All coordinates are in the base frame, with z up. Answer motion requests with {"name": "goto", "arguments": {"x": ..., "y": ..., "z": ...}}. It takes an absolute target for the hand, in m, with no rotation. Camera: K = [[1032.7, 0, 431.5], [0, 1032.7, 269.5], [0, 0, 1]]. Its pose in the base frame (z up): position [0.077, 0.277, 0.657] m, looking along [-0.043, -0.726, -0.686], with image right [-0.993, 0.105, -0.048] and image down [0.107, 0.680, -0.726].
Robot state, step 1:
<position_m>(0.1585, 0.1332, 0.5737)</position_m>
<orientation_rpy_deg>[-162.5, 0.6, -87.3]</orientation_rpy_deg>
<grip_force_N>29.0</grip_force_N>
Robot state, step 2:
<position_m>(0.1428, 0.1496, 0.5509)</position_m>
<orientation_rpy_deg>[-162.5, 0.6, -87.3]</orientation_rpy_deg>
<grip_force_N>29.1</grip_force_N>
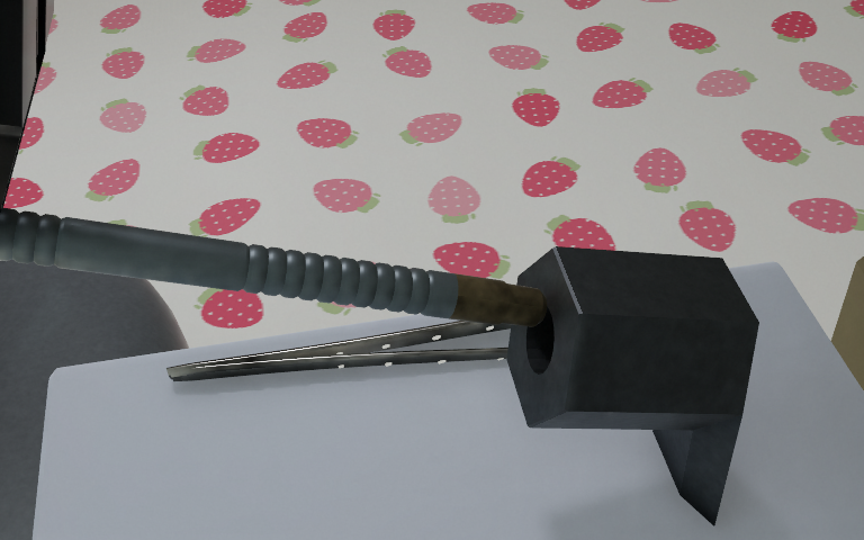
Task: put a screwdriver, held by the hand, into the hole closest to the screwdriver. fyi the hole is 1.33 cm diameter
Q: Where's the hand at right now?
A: (0.1428, 0.1496, 0.5509)

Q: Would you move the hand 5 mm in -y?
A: {"name": "goto", "arguments": {"x": 0.1428, "y": 0.1446, "z": 0.5509}}
